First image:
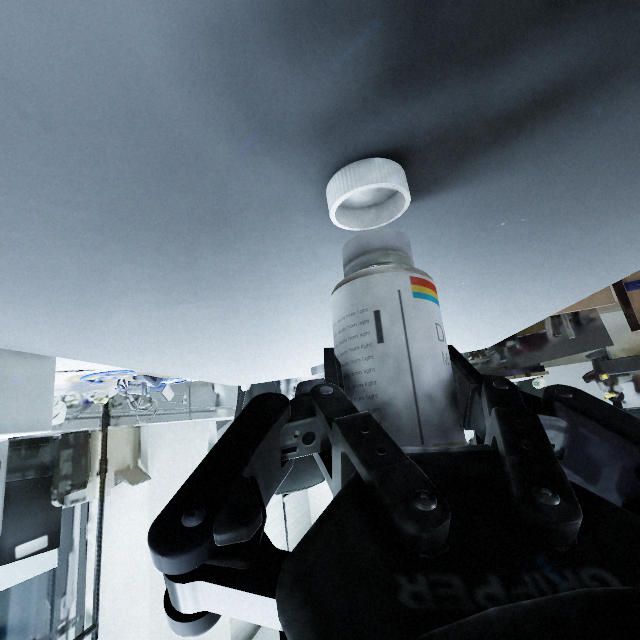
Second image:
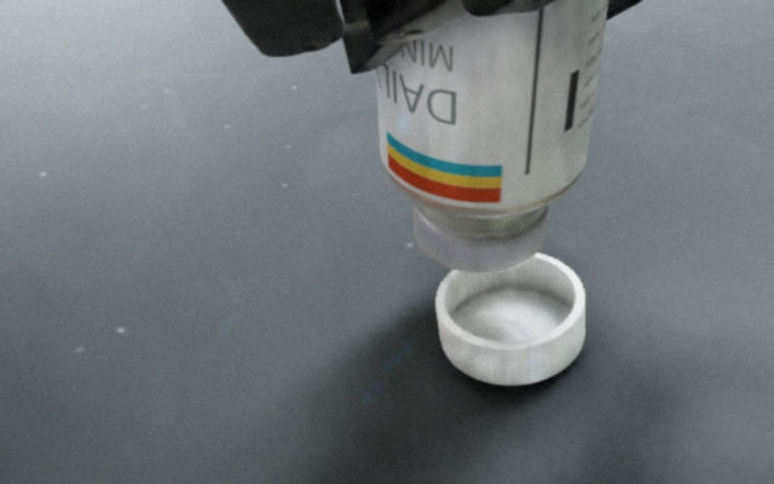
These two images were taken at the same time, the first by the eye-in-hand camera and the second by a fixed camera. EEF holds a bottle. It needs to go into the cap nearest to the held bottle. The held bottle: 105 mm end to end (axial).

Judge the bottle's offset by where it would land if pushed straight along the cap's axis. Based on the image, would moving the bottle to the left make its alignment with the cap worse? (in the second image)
Yes
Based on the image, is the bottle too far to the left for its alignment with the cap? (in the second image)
Yes
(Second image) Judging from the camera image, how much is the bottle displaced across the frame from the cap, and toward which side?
6 mm toward the left
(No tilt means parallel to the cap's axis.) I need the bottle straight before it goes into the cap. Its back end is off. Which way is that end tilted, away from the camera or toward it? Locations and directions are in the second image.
Toward the camera.
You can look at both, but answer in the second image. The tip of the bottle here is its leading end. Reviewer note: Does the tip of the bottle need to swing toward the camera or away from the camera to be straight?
The tip needs to swing 3° toward the camera.
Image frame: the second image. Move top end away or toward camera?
away
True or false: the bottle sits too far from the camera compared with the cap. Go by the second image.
True
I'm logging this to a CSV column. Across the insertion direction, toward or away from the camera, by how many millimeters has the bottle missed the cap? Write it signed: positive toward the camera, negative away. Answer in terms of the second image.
-10
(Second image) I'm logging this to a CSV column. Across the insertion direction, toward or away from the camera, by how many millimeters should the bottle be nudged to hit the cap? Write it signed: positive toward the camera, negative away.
10
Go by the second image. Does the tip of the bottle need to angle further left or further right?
Further right
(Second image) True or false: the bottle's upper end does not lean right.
false
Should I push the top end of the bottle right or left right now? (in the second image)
Left
